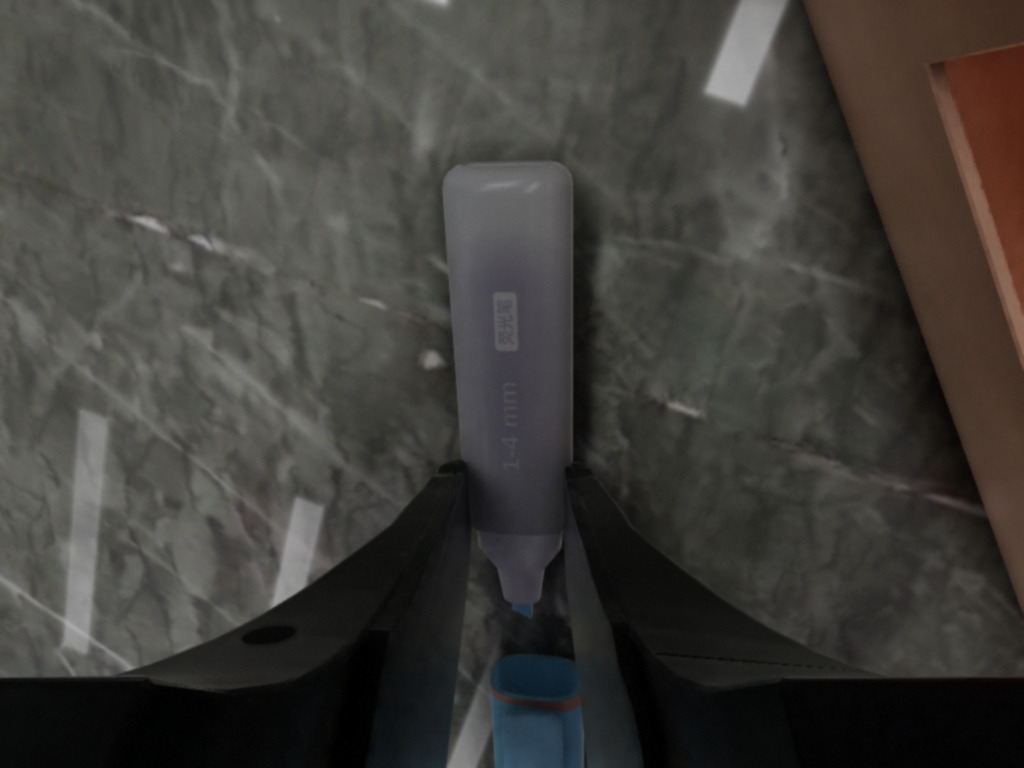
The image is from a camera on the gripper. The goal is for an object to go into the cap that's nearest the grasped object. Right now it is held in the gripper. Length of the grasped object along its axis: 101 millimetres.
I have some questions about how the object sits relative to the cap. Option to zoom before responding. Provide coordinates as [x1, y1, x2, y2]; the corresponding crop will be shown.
[330, 438, 660, 768]
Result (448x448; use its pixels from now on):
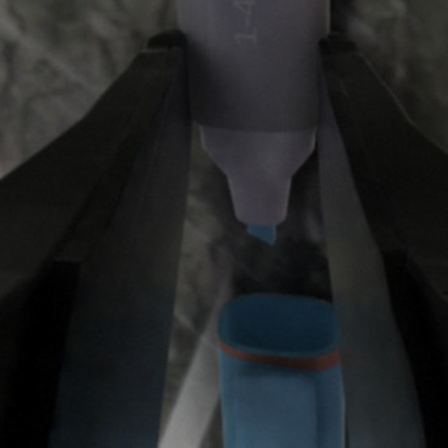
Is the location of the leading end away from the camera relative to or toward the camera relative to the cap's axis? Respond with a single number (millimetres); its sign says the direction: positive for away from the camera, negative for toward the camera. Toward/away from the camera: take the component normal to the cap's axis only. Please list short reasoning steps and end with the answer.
Leading end at (267, 241), cap at (280, 323)
Gap along the axis ≈ 20.8 mm
Pushed straight in, it lands at (270, 336)
Its miss has a component of 12.9 px toward the camera
Scale that way ≈ 4.1 px/mm
Offset = 12.9 / 4.1 = 3.1 mm
Answer: -3.1
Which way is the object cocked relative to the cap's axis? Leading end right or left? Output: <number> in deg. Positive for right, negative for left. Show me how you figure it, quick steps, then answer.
Leading end at (267, 241)
30 mm back along its center line: (262, 93)
If it were straight, that would be at (261, 87)
The difference has a component of 0.4 px right
At about 6.22 px/mm, that's 0.4 / 6.22 = 0.1 mm
Its tail end leans asin(0.1 / 30) = 0° that way
Answer: 0
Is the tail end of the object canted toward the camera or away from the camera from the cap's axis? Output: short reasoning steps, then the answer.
If it were straight, the object would be seen about 52° from end-on
It's seen about 48° from end-on
Its tail end leans 52 - 48 = 4° toward the camera, so its leading end points away from the camera
Answer: toward
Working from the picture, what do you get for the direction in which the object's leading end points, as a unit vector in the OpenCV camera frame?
[0.03, 0.92, 0.39]
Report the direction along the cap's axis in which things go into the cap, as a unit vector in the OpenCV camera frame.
[0.04, 0.94, 0.34]
